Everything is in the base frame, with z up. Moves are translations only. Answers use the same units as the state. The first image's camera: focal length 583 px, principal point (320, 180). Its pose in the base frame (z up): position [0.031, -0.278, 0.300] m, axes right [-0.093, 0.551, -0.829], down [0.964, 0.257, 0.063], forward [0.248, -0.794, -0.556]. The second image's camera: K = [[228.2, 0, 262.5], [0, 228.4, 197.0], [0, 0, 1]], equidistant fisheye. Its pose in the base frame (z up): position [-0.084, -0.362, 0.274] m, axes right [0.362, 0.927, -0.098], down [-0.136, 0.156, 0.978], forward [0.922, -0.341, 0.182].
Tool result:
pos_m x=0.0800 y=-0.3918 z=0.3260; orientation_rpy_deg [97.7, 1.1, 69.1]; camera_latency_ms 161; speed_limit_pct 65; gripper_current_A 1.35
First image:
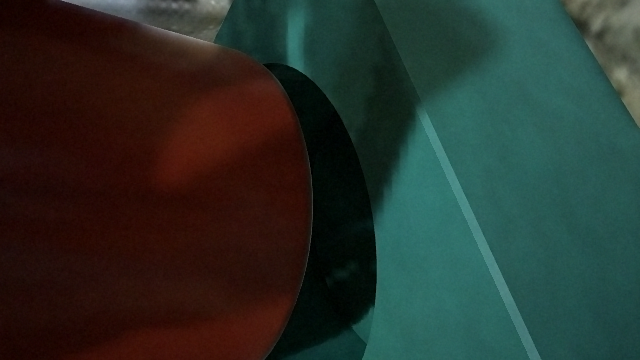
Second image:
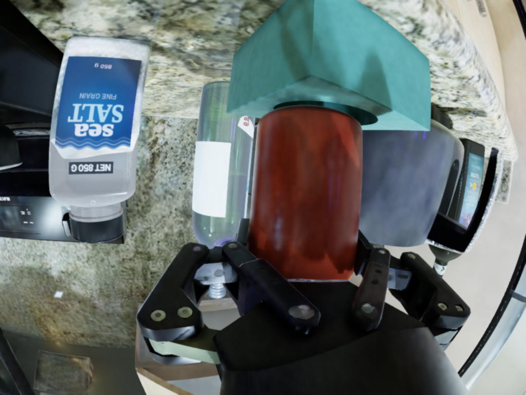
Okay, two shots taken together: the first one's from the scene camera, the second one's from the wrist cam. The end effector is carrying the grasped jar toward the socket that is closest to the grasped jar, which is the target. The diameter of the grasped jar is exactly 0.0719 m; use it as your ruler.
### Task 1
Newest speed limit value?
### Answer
65%
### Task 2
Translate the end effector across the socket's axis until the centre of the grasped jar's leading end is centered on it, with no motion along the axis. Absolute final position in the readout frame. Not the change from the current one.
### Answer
x=0.0818 y=-0.3817 z=0.3260
